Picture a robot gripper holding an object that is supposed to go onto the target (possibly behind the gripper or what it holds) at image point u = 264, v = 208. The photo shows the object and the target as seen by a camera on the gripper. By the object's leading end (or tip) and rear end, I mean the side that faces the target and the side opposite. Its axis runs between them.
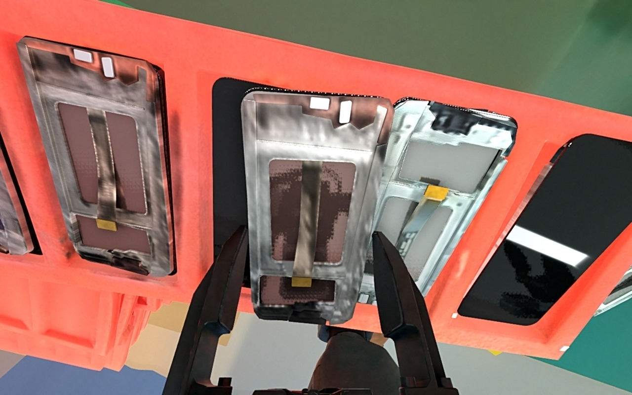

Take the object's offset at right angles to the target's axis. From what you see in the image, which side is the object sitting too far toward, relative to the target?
The right

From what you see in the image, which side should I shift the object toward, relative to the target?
The left

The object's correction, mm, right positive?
-33.0 mm

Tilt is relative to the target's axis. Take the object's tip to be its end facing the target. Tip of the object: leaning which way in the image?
Left

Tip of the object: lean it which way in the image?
Right

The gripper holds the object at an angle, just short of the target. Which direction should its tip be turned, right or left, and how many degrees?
Right, 5 degrees

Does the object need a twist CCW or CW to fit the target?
It needs a 6° twist CW.

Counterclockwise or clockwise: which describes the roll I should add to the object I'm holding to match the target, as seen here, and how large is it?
Clockwise, 6°.

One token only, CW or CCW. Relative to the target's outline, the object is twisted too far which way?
CCW
